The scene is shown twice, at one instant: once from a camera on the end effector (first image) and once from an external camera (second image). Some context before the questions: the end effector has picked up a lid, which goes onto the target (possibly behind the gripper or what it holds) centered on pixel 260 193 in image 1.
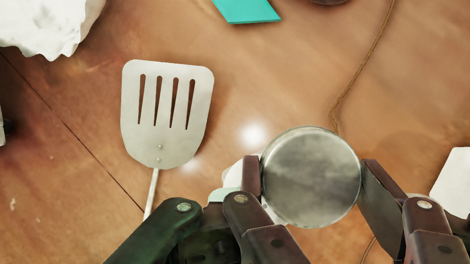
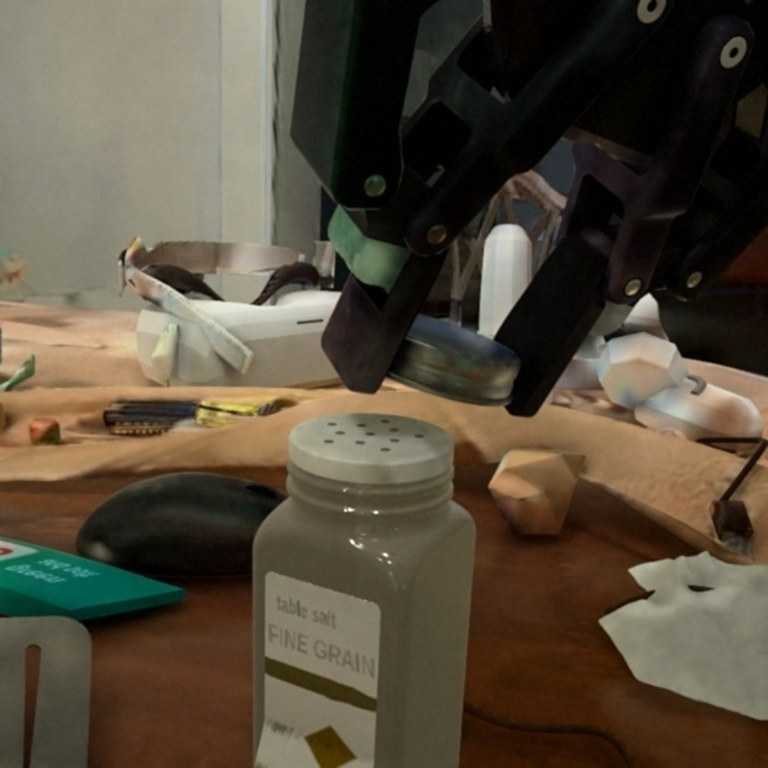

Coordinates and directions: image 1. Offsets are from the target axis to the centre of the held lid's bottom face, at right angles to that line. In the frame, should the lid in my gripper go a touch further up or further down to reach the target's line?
down

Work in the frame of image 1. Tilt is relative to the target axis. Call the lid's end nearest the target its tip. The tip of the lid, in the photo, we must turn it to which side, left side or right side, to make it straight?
right

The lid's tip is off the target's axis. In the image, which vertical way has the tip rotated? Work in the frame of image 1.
Up

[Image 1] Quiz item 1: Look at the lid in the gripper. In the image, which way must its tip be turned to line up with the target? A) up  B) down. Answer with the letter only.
B

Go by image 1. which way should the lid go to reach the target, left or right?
left

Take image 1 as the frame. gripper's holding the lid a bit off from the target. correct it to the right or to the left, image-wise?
to the left
